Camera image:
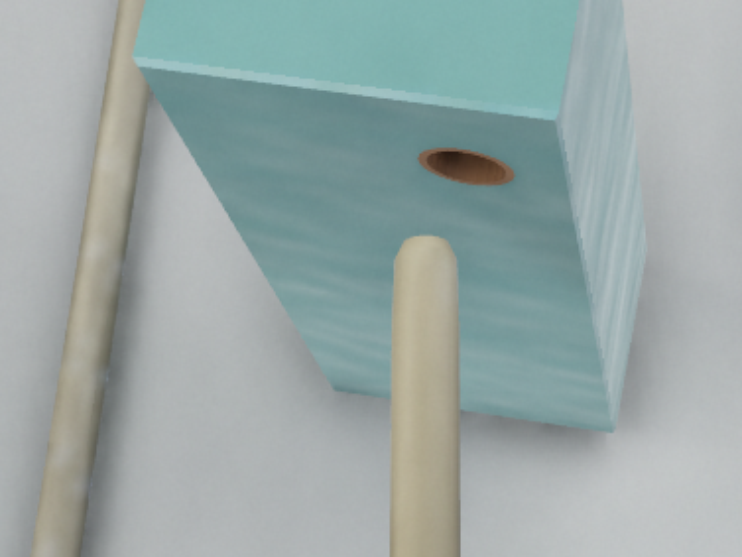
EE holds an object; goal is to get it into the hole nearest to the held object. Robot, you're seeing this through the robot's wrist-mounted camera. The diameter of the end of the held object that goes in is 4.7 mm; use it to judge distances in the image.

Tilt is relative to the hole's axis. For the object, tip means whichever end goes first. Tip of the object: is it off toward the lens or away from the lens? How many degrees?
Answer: Away from the lens, 5.0°
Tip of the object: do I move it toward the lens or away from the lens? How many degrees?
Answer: Toward the lens, 5.0°
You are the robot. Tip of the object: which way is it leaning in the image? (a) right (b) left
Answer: b
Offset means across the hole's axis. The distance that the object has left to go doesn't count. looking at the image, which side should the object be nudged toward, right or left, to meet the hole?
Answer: right
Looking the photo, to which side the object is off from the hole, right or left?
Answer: Left
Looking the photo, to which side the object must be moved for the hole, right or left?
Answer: Right
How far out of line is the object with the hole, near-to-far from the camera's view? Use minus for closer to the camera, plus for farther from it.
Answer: -3 mm
